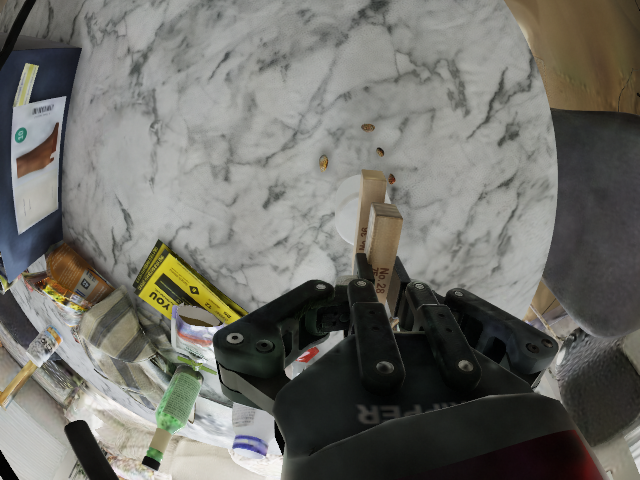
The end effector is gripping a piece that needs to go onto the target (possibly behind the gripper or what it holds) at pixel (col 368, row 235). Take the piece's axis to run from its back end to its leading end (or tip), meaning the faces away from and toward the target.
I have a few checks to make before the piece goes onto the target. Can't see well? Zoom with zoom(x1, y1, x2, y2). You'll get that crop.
zoom(230, 130, 480, 380)
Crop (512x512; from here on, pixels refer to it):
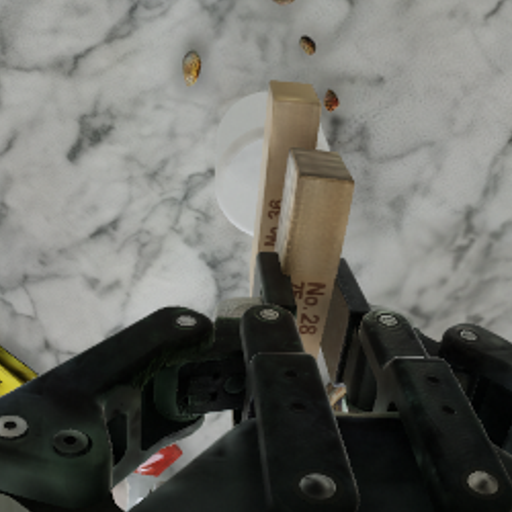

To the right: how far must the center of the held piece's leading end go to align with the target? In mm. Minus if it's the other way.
-0.9

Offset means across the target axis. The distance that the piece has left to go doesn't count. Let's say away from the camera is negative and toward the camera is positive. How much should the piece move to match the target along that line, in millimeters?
+11.3 mm

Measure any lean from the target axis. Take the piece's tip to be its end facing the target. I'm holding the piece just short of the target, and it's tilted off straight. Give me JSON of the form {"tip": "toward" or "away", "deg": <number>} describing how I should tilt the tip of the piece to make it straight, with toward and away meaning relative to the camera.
{"tip": "toward", "deg": 3}

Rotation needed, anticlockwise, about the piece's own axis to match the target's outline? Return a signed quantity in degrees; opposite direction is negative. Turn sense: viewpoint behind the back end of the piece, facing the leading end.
1

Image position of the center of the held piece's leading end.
(295, 265)

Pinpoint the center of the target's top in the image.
(284, 215)

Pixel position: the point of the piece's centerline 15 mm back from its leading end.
(299, 290)

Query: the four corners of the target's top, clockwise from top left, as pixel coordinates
(272, 97), (324, 102), (292, 314), (248, 311)

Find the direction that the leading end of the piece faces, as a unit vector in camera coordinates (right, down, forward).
[0.07, -0.41, 0.91]

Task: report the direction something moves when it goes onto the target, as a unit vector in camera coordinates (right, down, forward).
[0.08, -0.46, 0.88]

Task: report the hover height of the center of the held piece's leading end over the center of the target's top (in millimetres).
12.1 mm

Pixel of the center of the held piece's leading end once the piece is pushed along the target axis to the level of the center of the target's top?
(292, 246)
